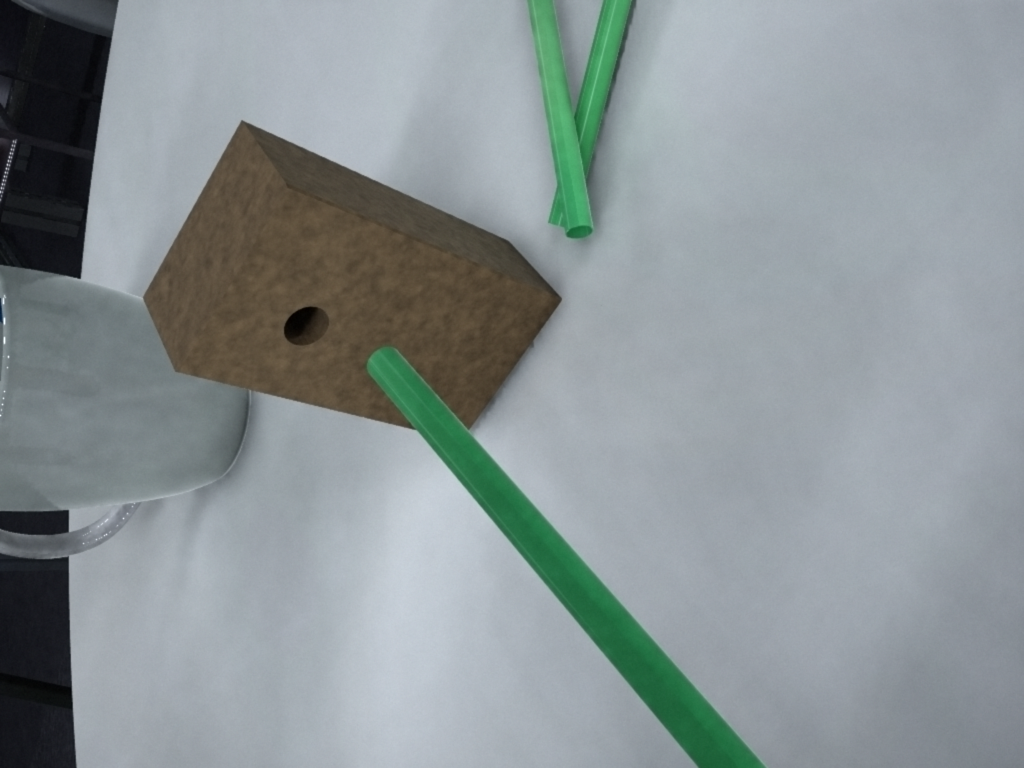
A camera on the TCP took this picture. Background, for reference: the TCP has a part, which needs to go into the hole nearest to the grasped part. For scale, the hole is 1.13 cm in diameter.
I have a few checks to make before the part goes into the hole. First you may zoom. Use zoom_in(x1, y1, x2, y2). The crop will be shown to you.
zoom_in(150, 70, 540, 460)
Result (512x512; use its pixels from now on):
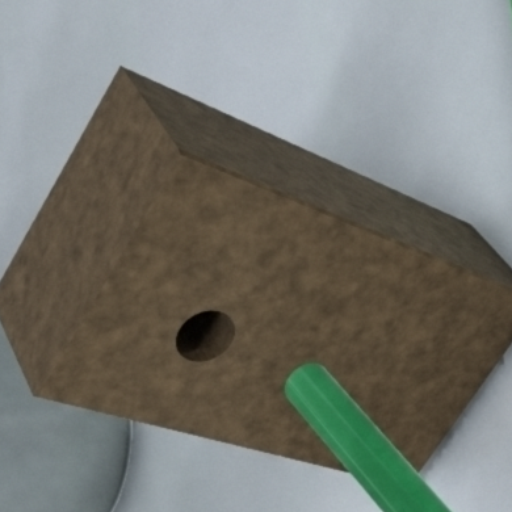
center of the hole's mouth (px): (205, 336)
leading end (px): (306, 383)
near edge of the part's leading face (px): (297, 368)
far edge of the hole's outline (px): (218, 356)
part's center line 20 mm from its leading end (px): (372, 459)
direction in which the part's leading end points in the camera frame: [-0.55, -0.56, 0.62]
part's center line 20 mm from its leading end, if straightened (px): (360, 464)
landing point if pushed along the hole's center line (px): (209, 238)
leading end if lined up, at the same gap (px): (296, 484)
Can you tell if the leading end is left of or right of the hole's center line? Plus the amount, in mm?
9.8 mm right
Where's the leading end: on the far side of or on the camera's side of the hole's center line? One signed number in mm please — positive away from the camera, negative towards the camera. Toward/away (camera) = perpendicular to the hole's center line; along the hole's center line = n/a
-18.3
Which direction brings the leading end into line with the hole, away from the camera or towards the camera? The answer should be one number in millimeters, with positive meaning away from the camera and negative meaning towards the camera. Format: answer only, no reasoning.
18.3
